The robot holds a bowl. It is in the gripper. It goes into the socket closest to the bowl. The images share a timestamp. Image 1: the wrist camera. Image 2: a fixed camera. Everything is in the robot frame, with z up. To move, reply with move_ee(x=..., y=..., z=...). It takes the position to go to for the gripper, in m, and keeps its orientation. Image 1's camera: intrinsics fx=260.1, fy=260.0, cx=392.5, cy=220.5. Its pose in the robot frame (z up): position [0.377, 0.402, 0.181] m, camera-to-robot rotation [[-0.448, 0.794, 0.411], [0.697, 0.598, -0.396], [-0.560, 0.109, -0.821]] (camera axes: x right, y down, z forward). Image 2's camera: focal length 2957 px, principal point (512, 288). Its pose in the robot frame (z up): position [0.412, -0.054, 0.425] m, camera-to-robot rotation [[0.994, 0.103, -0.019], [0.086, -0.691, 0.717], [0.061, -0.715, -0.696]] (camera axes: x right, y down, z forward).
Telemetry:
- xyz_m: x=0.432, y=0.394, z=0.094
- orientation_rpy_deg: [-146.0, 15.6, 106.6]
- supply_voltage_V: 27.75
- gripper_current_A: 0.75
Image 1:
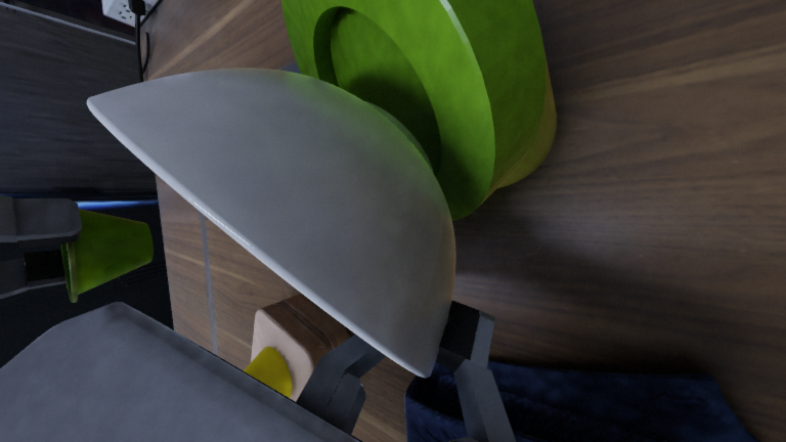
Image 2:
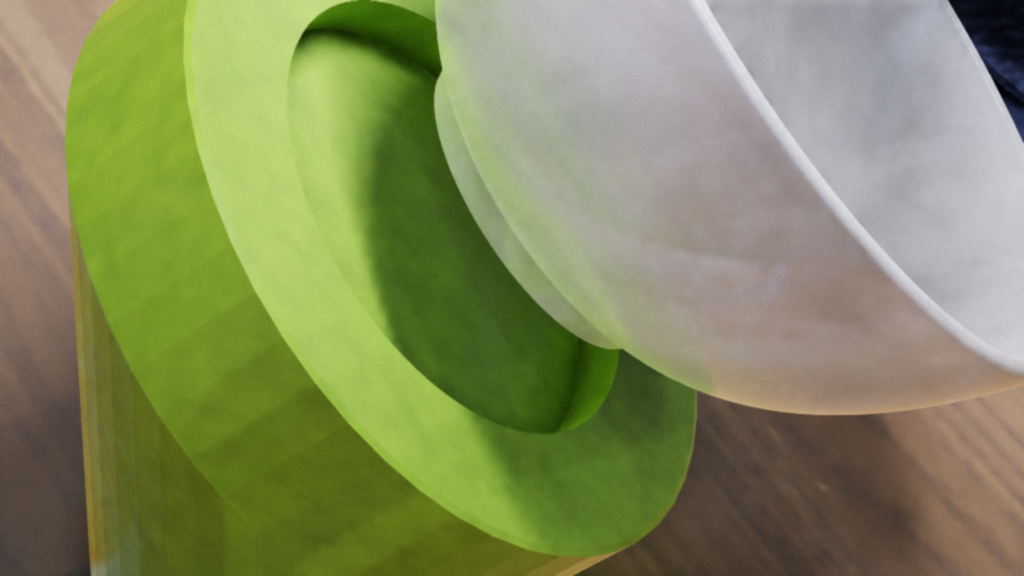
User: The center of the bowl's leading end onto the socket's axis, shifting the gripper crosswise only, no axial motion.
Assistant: move_ee(x=0.422, y=0.383, z=0.104)
